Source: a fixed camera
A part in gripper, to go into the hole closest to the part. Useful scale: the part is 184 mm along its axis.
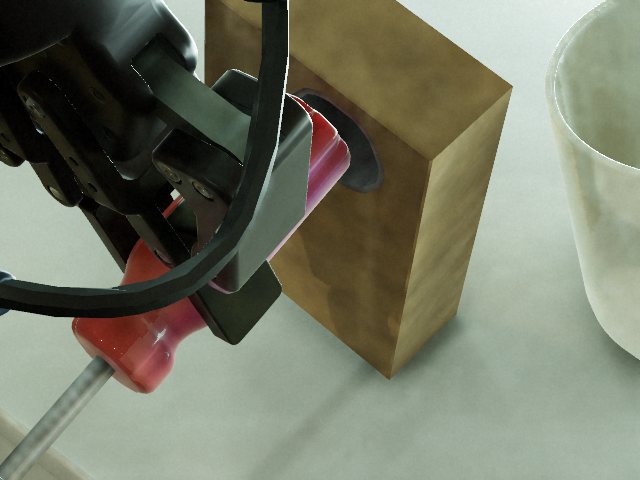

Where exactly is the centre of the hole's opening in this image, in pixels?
(335, 141)

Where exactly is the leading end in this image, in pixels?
(314, 124)

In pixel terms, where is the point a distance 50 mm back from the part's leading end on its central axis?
(197, 257)

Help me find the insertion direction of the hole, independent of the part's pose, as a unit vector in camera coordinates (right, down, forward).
[0.67, -0.61, 0.42]

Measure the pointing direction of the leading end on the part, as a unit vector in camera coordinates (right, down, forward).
[0.63, -0.73, 0.28]

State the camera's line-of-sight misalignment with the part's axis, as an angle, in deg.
71°

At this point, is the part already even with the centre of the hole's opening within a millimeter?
No

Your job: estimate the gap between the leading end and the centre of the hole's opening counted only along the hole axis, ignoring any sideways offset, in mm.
8 mm

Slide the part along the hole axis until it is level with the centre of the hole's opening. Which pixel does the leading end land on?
(333, 108)

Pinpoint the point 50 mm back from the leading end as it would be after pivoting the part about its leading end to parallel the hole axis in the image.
(186, 235)

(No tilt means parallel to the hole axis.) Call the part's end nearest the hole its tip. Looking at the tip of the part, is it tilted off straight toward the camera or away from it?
Toward

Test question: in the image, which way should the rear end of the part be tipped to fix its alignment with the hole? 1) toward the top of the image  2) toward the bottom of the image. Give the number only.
1

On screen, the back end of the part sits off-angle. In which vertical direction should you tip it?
Up

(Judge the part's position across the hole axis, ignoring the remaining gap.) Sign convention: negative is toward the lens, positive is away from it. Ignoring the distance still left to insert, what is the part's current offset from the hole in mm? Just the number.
-12

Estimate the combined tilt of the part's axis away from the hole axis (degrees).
11°
